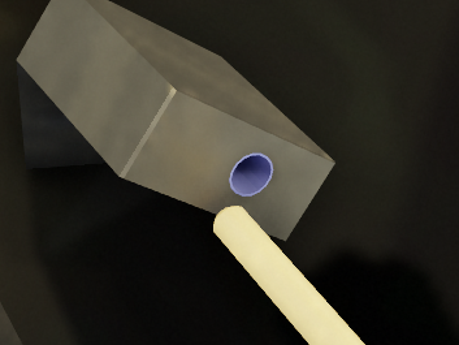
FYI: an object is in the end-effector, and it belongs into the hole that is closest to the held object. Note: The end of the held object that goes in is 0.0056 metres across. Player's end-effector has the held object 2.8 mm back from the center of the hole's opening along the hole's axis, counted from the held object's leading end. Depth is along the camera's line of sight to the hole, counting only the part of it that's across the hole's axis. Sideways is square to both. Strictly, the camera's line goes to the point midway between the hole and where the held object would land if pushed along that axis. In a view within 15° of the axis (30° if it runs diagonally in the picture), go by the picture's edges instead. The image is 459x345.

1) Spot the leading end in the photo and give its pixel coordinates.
(224, 215)

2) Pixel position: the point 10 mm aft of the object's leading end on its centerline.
(265, 262)

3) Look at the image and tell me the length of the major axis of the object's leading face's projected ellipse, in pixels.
37

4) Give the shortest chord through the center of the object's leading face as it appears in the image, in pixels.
19

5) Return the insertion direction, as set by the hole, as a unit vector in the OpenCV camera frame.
[-0.57, -0.54, 0.62]

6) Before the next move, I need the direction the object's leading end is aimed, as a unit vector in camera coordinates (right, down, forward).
[-0.64, -0.69, 0.34]

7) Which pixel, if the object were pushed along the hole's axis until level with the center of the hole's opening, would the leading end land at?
(215, 206)

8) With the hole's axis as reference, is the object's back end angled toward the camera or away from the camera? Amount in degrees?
18° away

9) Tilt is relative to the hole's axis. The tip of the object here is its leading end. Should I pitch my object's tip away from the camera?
Yes.
